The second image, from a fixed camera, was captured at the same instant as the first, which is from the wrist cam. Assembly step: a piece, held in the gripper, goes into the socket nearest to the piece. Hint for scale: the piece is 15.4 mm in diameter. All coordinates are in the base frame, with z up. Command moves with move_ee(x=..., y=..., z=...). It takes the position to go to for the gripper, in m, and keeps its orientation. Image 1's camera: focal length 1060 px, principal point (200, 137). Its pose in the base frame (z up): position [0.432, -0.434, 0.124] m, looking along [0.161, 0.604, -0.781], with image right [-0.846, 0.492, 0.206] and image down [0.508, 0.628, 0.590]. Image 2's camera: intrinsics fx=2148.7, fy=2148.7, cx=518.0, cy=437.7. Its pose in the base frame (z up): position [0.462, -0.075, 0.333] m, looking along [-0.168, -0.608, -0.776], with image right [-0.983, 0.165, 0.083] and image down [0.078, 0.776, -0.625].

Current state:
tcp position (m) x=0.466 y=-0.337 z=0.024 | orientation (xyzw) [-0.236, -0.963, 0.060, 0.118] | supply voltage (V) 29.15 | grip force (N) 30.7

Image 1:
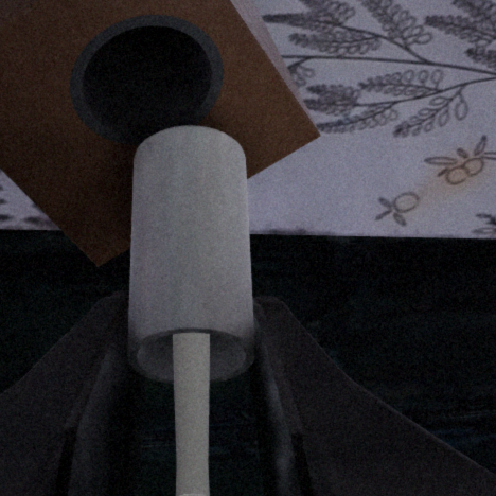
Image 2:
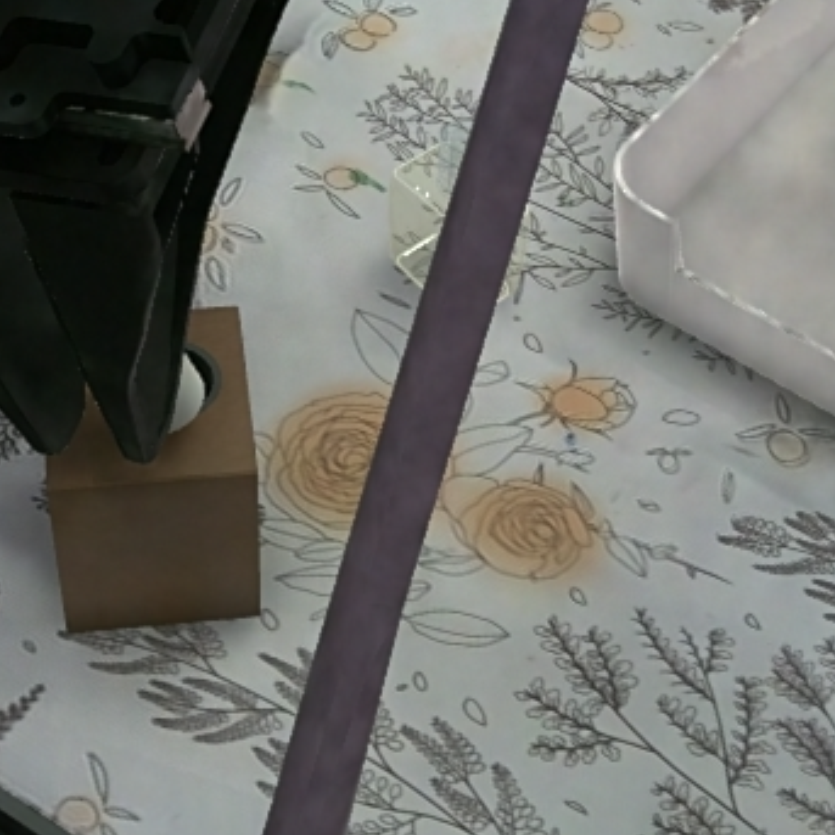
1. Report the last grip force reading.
30.7 N

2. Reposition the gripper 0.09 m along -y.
move_ee(x=0.466, y=-0.427, z=0.024)
